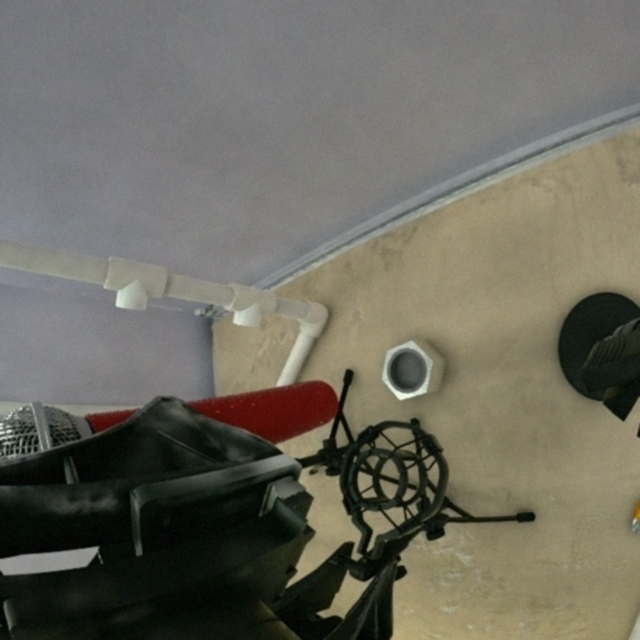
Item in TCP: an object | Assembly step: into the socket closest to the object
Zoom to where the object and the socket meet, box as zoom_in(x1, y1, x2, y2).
zoom_in(120, 250, 460, 590)
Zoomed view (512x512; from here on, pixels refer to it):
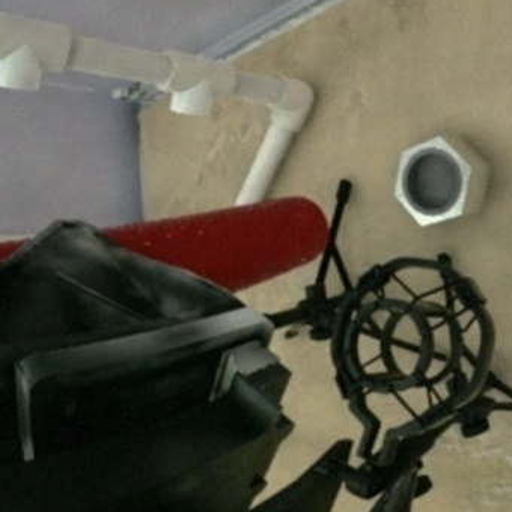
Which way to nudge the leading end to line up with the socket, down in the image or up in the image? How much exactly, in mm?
Up, 21.4 mm
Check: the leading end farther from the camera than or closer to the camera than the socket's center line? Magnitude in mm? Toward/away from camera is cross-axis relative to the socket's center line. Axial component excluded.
Farther, 12.0 mm
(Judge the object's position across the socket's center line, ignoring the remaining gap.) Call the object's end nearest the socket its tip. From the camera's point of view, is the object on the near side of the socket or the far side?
The far side.
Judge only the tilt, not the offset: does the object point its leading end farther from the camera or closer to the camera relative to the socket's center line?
Farther
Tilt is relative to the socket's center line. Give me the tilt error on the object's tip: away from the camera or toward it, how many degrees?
Away from the camera, 10°
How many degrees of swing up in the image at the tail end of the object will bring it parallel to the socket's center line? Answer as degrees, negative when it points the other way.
5
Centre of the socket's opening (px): [431, 181]
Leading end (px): [300, 229]
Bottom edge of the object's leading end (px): [305, 261]
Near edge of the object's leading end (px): [329, 226]
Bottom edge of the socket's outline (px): [434, 210]
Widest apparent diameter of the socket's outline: 58 px
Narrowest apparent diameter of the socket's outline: 50 px
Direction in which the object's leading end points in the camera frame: [0.54, 0.05, 0.84]
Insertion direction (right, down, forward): [0.69, 0.10, 0.72]
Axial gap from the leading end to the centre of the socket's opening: 135.2 mm
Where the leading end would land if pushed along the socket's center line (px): [420, 210]
